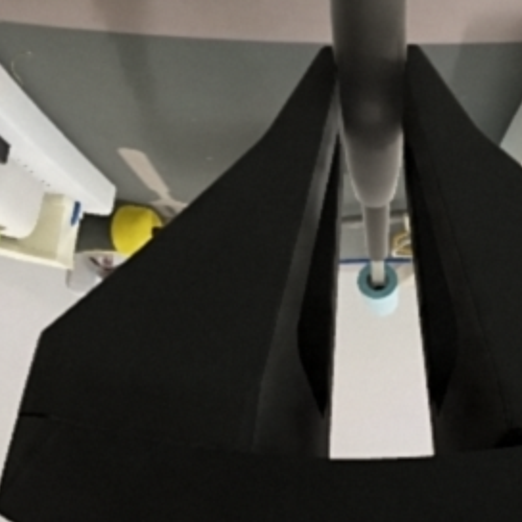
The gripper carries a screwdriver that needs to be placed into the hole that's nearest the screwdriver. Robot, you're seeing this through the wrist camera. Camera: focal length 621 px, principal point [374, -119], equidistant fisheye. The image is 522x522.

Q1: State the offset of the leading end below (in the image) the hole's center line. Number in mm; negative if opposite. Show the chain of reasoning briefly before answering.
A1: Leading end at [378, 280], hole at [377, 280]
Gap along the axis ≈ 3.2 mm
Pushed straight in, it lands at [378, 281]
Its miss has a component of 1.6 px toward the bottom of the picture
Scale that way ≈ 2.8 px/mm
Offset = 1.6 / 2.8 = 0.6 mm
=> +0.6
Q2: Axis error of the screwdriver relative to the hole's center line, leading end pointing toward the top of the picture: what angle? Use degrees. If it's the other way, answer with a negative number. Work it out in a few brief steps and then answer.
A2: Leading end at [378, 280]
50 mm back along its center line: [376, 226]
If it were straight, that would be at [373, 251]
The difference has a component of 25.3 px toward the top of the picture
At about 3.62 px/mm, that's 25.3 / 3.62 = 7.0 mm
Its back end leans asin(7.0 / 50) = 8° that way, so its leading end points toward the bottom of the picture
=> -8
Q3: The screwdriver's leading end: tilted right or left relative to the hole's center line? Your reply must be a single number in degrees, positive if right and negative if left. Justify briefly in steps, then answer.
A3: Leading end at [378, 280]
50 mm back along its center line: [376, 226]
If it were straight, that would be at [373, 251]
The difference has a component of 2.8 px right
At about 3.92 px/mm, that's 2.8 / 3.92 = 0.7 mm
Its back end leans asin(0.7 / 50) = 1° that way, so its leading end points left
=> -1
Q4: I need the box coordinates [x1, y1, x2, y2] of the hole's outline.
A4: [366, 270, 388, 290]
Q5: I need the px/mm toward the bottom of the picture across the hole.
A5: 2.8
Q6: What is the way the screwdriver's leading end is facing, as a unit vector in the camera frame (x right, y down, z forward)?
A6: [0.02, 0.81, 0.59]
